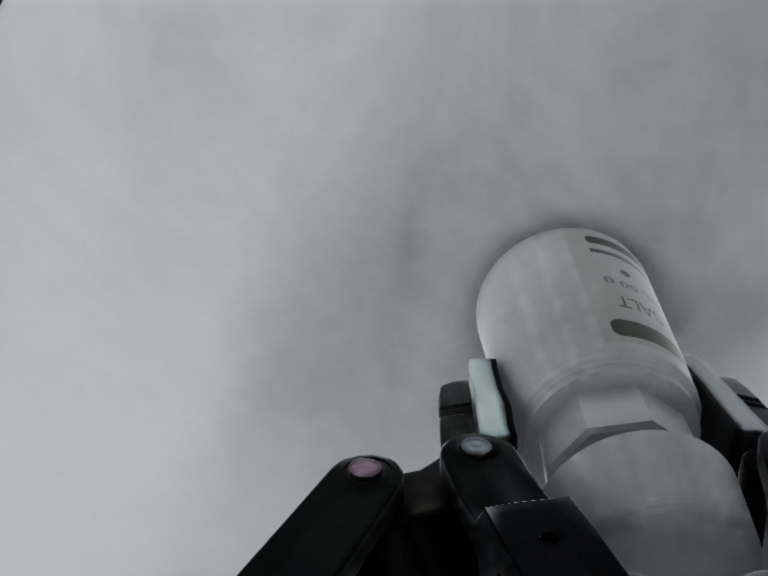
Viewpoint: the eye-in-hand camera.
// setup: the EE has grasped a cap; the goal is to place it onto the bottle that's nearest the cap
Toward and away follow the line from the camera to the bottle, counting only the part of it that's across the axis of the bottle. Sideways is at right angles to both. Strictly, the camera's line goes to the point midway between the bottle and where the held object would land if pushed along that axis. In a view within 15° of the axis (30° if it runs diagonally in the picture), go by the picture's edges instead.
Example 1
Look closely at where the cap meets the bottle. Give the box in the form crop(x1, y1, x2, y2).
crop(388, 196, 768, 576)
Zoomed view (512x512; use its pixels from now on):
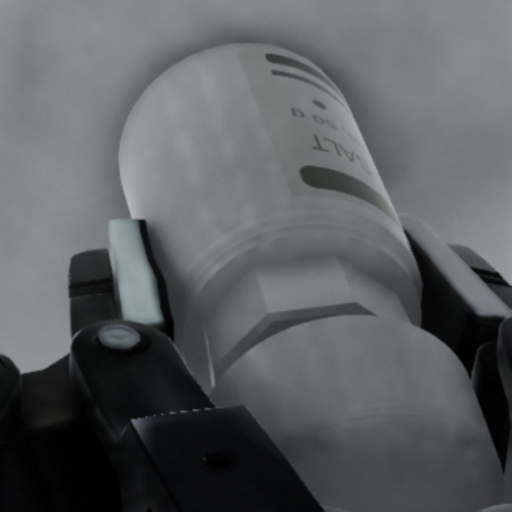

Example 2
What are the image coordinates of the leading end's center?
[334, 428]

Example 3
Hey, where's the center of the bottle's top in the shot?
[318, 387]

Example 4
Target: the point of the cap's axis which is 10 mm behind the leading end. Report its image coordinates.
[358, 492]

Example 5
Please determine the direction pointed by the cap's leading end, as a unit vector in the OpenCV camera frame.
[0.03, -0.44, 0.90]

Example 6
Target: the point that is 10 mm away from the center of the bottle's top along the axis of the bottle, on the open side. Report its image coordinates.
[337, 443]

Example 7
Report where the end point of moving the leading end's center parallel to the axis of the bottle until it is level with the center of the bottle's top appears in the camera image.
[315, 373]

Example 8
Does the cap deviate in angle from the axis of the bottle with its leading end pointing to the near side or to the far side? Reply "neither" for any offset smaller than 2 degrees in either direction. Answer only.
neither

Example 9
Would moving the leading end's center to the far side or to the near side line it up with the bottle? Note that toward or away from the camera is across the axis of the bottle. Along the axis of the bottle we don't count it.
Far side

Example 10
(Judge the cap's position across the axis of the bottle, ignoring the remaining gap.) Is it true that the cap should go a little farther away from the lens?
Yes
